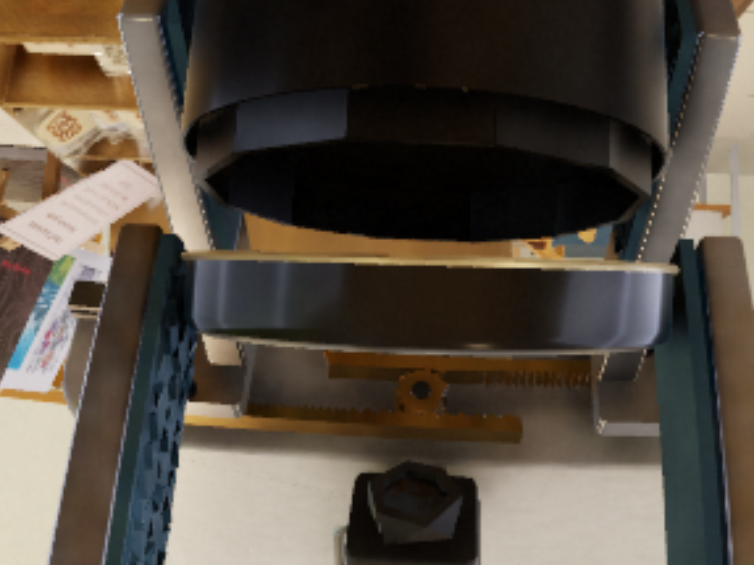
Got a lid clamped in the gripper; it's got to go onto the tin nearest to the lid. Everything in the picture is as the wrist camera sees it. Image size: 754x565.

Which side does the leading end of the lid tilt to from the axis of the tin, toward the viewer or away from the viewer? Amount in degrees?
toward, 8°

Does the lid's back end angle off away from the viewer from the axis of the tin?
yes

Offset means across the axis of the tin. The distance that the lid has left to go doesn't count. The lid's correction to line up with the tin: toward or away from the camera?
Toward

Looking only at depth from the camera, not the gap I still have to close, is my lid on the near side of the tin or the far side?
It's on the far side.
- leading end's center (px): [429, 262]
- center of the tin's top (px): [421, 201]
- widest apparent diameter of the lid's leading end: 496 px
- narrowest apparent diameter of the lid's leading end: 14 px
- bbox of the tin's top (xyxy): [198, 137, 651, 243]
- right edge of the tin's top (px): [645, 210]
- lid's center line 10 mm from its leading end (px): [427, 336]
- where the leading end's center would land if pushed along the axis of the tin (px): [432, 214]
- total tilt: 8°
